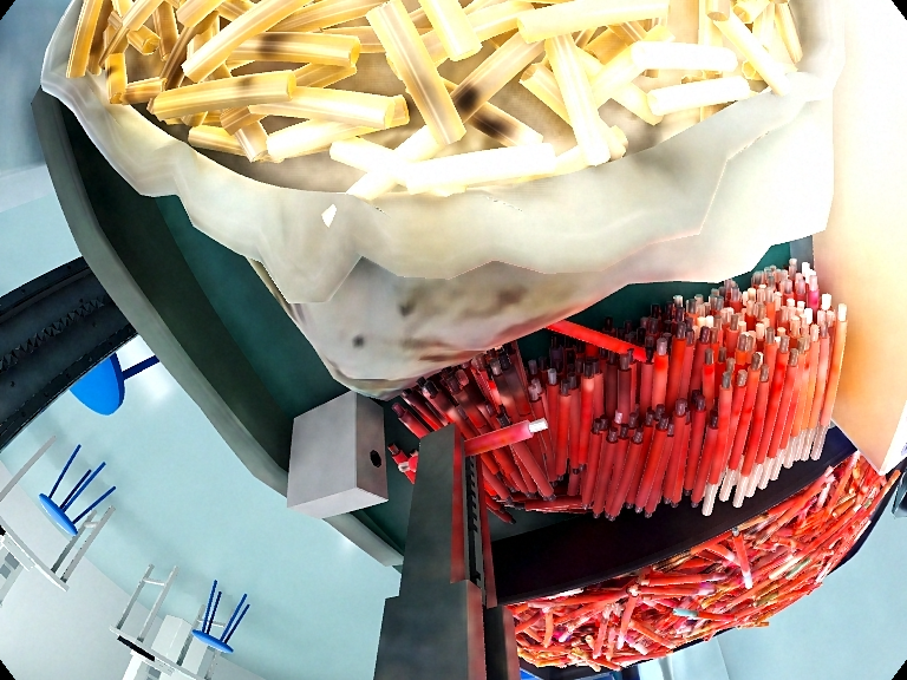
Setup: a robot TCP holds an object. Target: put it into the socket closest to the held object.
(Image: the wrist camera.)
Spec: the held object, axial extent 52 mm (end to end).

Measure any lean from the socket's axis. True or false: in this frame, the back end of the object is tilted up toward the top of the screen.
False
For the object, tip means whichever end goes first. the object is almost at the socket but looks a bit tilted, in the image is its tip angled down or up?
its tip is angled up.
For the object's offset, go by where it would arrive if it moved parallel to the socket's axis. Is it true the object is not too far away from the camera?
Yes
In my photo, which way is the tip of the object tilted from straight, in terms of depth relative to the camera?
Away from the camera
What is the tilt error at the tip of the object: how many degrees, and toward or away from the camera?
5° away from the camera
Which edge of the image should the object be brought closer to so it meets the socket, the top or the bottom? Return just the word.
top
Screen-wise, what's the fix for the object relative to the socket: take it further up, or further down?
Take it further up on the screen.
